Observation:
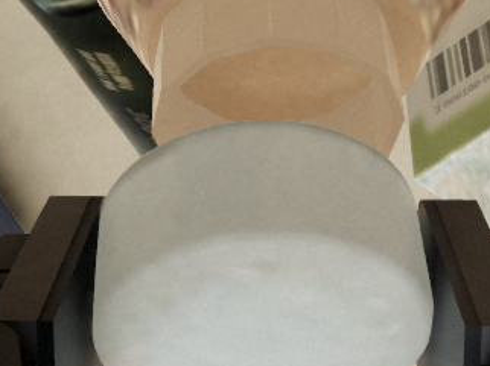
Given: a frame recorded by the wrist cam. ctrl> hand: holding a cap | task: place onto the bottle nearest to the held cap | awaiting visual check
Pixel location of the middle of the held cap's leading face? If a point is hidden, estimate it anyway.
[257, 223]
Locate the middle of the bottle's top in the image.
[278, 127]
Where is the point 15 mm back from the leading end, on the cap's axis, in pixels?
[263, 329]
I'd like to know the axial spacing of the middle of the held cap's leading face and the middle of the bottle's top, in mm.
15.3 mm
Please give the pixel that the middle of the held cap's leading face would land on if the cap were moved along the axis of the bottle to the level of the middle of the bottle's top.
[255, 129]
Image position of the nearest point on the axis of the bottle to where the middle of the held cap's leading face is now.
[281, 221]
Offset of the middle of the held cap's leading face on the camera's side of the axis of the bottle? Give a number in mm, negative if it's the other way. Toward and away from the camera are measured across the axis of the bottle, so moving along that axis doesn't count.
-0.3
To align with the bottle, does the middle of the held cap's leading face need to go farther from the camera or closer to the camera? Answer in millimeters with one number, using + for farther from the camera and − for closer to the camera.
-0.3
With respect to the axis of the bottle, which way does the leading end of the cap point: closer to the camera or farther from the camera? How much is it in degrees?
farther, 1°
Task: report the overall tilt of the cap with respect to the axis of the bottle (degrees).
2°
